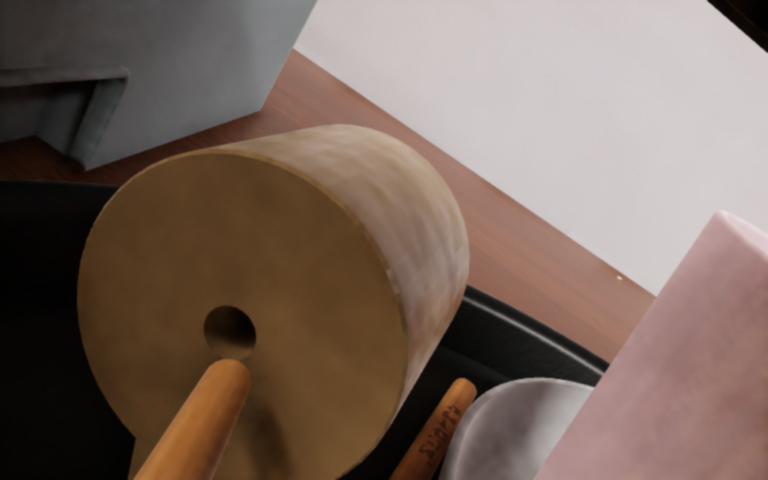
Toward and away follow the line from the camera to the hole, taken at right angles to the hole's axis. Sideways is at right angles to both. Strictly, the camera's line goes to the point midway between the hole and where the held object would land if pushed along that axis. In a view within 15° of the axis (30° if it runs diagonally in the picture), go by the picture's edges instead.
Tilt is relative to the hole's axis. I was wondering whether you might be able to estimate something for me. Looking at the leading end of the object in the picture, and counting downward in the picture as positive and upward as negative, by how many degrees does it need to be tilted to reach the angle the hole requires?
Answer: +10°

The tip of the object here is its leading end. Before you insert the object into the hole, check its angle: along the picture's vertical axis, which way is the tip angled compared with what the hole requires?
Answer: Up

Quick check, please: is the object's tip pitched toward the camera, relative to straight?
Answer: No

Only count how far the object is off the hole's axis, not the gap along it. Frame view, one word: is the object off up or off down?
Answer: down
